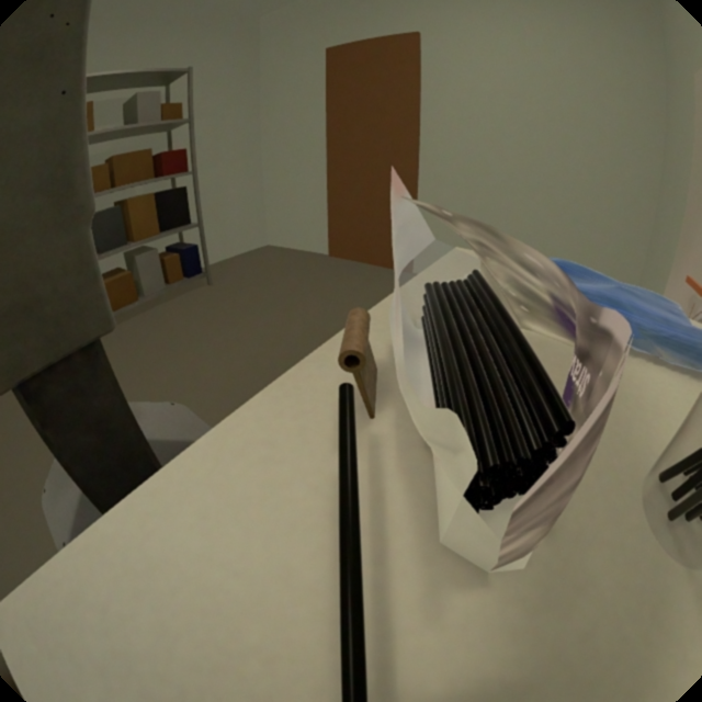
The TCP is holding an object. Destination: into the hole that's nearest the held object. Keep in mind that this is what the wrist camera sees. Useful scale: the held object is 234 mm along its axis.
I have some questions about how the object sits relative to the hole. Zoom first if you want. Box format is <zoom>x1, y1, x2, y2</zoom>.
<zoom>280, 320, 390, 430</zoom>
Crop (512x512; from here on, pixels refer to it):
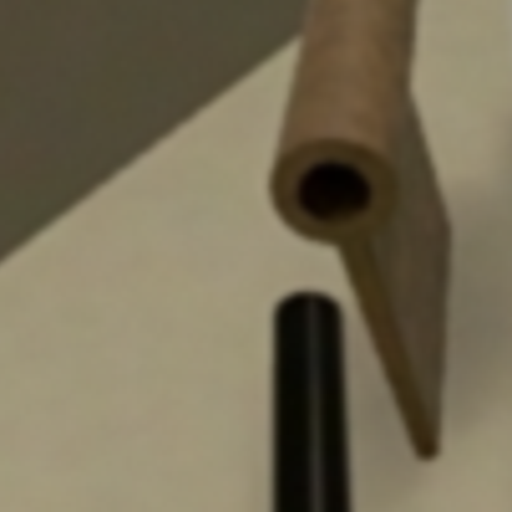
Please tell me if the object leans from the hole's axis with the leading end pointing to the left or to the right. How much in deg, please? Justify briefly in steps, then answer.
Leading end at (308, 316)
20 mm back along its center line: (310, 442)
If it were straight, that would be at (289, 430)
The difference has a component of 23.4 px to the right
At about 8.96 px/mm, that's 23.4 / 8.96 = 2.6 mm
Its rear end leans asin(2.6 / 20) = 7° that way, so its leading end points to the left
Answer: 7° left
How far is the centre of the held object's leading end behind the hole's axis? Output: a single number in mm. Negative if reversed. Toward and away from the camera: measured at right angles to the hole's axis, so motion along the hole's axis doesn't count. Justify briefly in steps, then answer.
Leading end at (308, 316), hole at (333, 193)
Gap along the axis ≈ 24.1 mm
Pushed straight in, it lands at (327, 202)
Its miss has a component of 10.3 px away from the viewer
Scale that way ≈ 6.17 px/mm
Offset = 10.3 / 6.17 = 1.7 mm
Answer: 1.7
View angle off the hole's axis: 35°
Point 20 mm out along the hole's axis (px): (318, 286)
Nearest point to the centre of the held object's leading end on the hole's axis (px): (315, 307)
